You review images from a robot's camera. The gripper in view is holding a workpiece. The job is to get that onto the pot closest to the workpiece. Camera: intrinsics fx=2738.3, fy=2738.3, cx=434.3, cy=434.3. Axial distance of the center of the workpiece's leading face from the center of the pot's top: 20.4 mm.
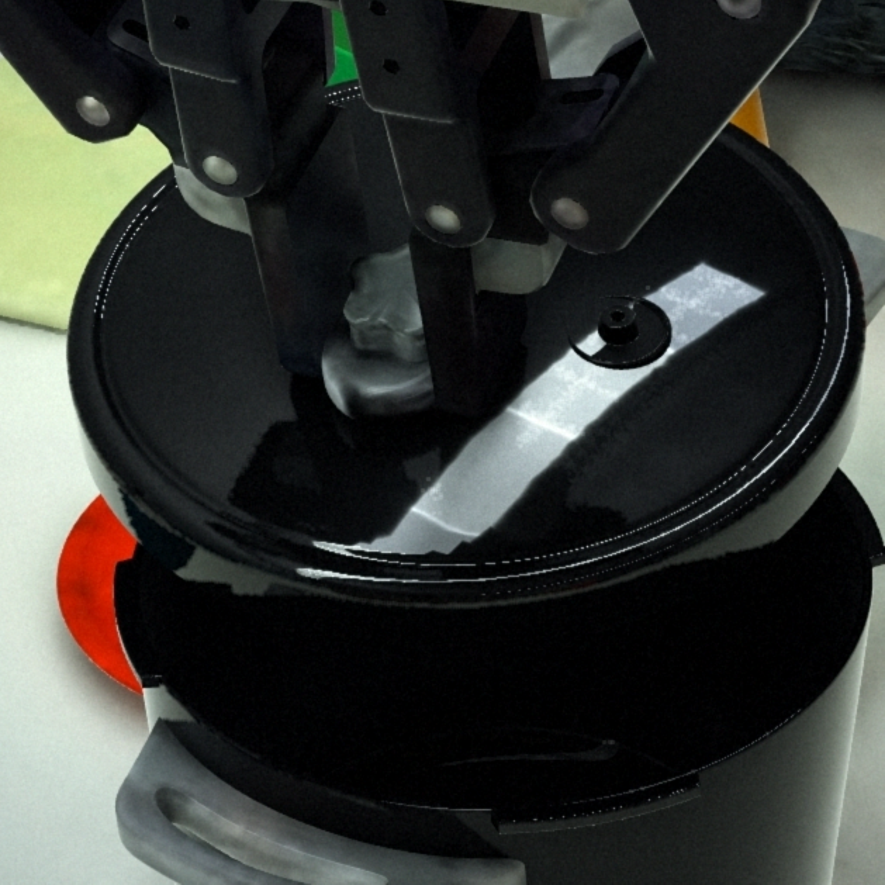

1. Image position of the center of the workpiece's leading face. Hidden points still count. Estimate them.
(466, 357)
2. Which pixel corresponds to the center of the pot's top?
(499, 558)
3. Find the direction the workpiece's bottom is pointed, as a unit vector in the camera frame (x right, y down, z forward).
[0.05, 0.71, 0.70]
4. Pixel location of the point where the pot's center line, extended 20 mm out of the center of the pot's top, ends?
(498, 451)
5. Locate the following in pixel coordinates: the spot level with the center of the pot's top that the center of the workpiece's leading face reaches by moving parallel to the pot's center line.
(469, 464)
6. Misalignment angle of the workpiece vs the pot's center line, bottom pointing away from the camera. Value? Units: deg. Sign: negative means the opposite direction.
10
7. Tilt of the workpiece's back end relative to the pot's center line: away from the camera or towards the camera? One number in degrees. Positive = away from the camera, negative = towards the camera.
-10
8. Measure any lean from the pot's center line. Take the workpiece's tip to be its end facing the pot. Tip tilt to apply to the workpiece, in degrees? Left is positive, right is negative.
+2°
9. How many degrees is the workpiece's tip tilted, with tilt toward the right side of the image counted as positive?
2°
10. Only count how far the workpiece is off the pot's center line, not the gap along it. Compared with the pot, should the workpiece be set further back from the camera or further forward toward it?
Further forward
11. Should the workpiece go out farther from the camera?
No
